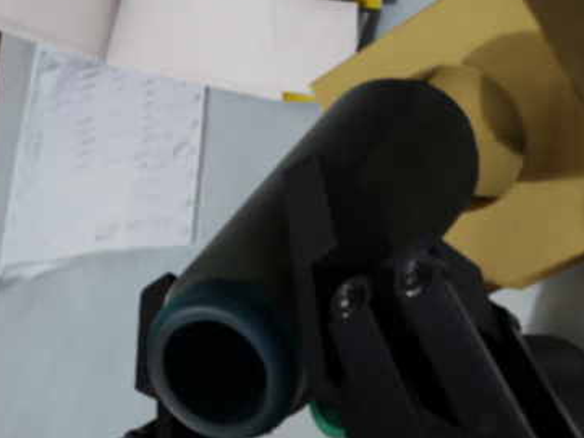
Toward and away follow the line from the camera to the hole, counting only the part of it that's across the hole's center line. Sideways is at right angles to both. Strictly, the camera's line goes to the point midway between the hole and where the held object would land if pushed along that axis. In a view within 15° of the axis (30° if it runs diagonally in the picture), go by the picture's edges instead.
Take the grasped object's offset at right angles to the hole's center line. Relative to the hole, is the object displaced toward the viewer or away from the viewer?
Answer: Toward the viewer
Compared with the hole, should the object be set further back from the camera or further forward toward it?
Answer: Further back
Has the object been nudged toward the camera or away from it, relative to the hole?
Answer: Toward it
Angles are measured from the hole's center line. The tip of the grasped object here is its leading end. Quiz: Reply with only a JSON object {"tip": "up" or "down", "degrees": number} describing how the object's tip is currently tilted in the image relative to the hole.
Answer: {"tip": "up", "degrees": 10}
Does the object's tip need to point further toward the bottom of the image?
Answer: Yes
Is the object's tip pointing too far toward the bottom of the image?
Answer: No
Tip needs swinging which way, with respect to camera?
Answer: Toward the camera.
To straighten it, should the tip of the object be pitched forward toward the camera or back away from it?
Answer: The tip should be pitched forward toward the camera.
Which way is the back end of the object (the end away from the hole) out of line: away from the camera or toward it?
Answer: Toward it
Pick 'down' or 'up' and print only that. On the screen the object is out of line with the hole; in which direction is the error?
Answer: up
